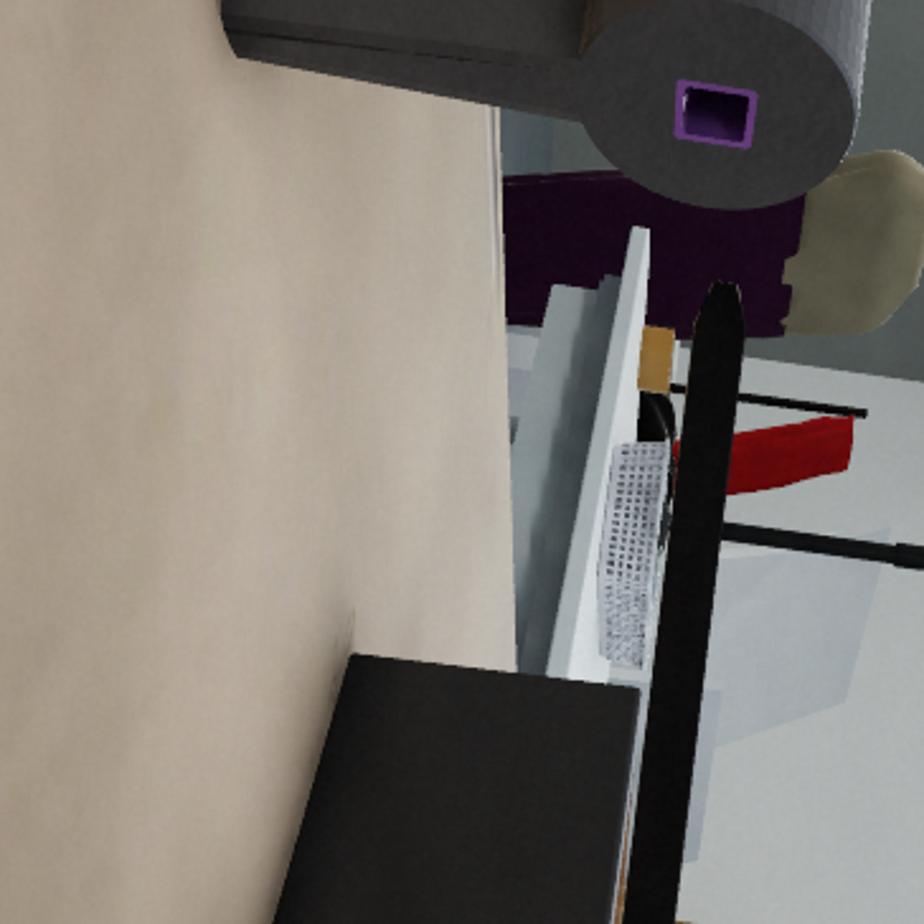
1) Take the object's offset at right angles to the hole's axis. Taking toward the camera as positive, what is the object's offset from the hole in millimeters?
2 mm

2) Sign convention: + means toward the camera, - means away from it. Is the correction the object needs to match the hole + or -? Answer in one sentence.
The correction is -.

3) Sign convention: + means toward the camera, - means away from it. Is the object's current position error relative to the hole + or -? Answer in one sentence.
The error is +.

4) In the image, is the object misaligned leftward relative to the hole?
No

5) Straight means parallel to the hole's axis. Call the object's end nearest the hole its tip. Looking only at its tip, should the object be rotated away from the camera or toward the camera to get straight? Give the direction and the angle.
Away from the camera, 4.2°

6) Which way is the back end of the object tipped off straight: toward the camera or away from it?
The back end is tipped away from the camera.
